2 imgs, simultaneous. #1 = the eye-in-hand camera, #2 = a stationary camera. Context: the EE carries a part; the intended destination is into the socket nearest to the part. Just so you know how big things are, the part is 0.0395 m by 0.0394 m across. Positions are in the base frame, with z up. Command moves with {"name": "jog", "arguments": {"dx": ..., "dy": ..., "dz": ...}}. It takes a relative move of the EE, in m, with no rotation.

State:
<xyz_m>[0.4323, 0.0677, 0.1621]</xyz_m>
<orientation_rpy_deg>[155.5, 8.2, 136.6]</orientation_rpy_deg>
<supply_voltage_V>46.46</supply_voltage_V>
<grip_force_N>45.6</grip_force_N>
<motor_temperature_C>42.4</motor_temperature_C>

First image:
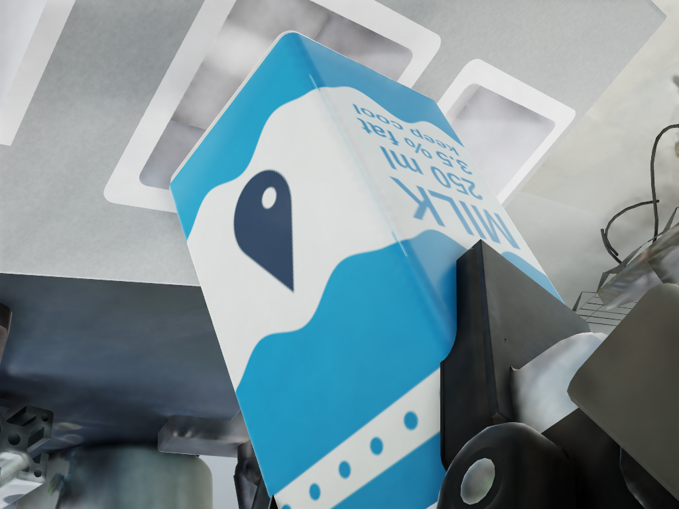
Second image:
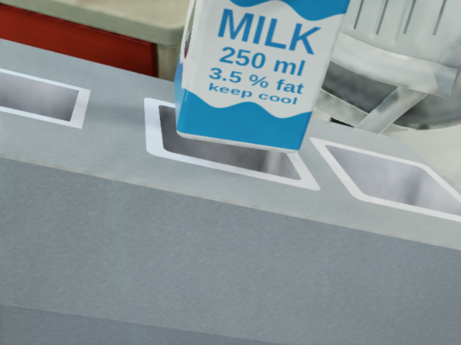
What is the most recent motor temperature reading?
42.4 C
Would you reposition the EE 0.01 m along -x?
{"name": "jog", "arguments": {"dx": -0.0100, "dy": 0.0000, "dz": 0.0000}}
